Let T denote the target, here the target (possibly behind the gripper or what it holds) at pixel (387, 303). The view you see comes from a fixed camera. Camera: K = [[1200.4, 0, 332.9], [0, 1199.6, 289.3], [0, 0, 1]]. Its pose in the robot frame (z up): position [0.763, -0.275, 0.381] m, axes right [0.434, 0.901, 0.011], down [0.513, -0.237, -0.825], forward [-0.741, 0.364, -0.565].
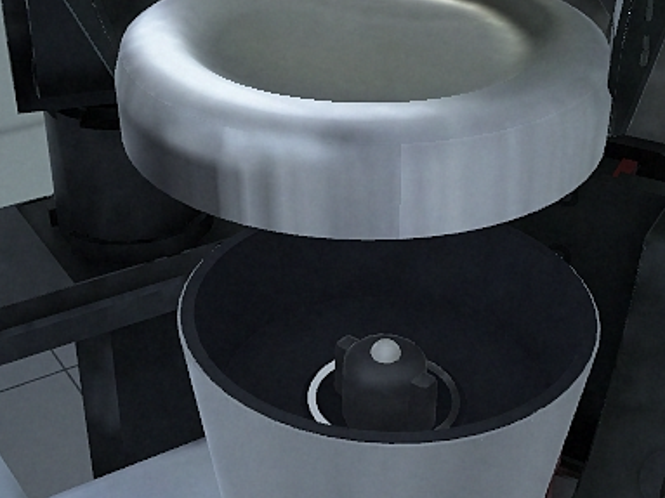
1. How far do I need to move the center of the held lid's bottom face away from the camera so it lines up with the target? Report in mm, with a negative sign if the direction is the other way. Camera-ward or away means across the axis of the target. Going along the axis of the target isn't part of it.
-2
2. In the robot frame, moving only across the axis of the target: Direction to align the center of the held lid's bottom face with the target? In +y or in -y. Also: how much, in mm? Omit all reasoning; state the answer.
+y, 3 mm
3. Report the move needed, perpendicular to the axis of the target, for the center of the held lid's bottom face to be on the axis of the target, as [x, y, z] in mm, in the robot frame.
[3.6, 3.1, 0.0]
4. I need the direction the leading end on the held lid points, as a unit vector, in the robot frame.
[0.03, 0.00, -1.00]
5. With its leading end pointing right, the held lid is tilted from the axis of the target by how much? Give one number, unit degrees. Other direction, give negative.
0.5
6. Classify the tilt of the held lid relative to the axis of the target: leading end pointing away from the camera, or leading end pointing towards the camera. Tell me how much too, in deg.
Towards, 1.4°
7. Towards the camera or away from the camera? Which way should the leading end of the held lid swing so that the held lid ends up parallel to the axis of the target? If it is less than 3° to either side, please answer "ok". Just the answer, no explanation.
ok
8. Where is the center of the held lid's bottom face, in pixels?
[363, 118]
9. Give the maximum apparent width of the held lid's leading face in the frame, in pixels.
482 px
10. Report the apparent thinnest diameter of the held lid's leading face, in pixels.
207 px
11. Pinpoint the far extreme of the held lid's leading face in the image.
[368, 31]
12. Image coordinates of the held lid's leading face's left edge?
[126, 113]
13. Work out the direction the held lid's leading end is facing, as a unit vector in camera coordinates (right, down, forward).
[0.00, 0.84, 0.54]
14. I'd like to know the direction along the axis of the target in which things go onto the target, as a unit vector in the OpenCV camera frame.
[-0.01, 0.83, 0.56]
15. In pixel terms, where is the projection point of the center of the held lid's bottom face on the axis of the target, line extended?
[395, 125]
